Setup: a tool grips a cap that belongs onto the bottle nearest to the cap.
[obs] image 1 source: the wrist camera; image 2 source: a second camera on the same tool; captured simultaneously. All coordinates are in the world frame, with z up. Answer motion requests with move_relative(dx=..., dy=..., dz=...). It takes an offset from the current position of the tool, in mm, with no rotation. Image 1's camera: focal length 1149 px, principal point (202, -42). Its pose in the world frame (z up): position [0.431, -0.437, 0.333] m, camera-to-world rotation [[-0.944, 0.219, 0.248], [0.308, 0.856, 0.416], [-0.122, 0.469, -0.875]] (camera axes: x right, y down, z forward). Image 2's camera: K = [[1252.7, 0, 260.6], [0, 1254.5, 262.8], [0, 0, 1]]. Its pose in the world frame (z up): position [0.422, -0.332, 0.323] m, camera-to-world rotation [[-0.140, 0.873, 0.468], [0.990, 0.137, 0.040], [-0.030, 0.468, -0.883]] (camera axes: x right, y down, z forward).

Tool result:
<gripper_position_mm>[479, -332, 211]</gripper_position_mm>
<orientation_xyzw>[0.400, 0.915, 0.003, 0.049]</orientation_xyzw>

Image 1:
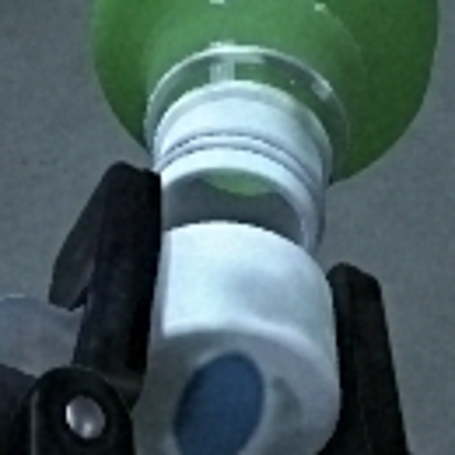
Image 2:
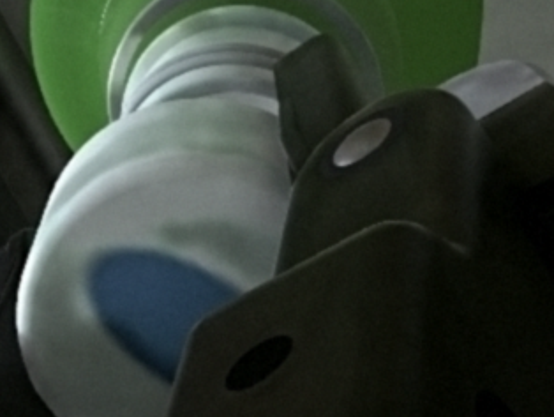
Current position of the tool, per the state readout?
[479, -332, 211]

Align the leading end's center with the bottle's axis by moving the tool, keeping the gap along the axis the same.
move_relative(dx=1, dy=2, dz=0)

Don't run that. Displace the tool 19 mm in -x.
move_relative(dx=-19, dy=0, dz=0)
